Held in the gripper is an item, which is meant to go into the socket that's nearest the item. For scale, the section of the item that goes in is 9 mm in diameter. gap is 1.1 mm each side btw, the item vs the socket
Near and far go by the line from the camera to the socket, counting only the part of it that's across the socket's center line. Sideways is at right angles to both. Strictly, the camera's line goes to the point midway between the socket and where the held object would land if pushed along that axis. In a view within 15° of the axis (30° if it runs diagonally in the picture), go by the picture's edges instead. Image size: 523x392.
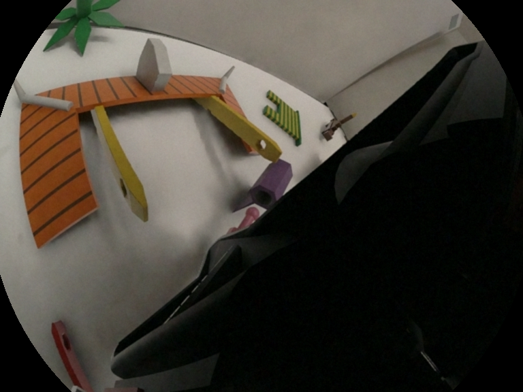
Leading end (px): (255, 208)
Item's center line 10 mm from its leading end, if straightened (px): (248, 219)
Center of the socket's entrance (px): (263, 197)
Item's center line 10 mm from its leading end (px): (248, 220)
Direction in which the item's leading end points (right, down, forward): [0.44, -0.68, 0.59]
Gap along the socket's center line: 5.1 mm
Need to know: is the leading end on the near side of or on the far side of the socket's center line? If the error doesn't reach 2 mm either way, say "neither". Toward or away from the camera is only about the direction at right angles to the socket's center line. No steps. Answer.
Far side
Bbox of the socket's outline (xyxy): [255, 190, 271, 204]
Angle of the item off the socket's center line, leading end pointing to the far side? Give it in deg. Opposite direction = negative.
-7.8
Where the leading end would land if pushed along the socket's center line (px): (258, 203)
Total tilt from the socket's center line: 7.8 deg
